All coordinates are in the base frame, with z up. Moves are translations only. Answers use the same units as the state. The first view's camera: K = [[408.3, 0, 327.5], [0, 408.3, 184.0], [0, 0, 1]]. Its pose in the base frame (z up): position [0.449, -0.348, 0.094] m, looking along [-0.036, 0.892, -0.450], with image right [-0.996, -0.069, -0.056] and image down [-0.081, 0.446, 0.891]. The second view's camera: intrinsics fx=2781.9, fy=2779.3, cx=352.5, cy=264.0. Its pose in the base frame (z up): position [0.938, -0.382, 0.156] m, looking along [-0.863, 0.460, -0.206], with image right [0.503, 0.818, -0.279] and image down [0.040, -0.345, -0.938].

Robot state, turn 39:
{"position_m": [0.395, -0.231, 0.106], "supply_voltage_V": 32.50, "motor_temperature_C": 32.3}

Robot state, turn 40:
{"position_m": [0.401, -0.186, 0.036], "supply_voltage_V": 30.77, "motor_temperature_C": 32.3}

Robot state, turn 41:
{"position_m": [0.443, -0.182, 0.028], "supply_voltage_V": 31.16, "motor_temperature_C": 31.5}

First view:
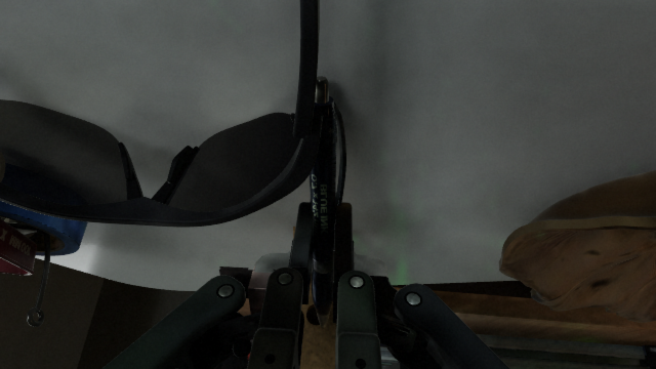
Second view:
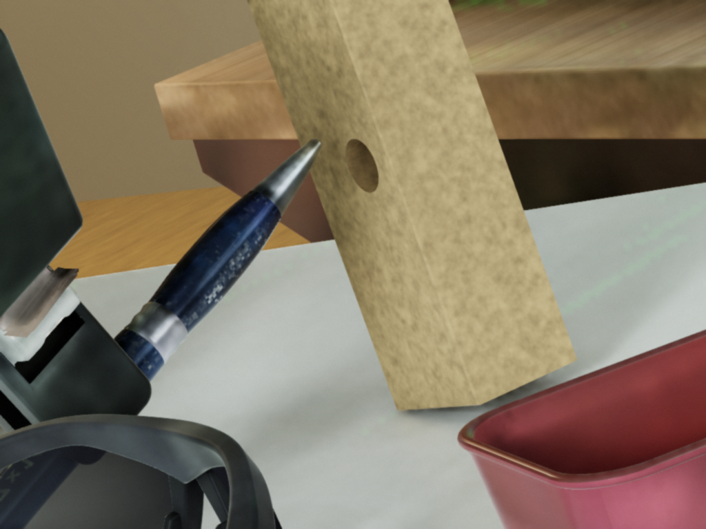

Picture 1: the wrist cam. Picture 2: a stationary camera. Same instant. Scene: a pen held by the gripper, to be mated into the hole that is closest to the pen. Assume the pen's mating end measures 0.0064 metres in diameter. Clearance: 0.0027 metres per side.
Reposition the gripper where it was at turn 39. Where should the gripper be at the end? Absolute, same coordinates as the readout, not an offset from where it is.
[0.395, -0.231, 0.106]
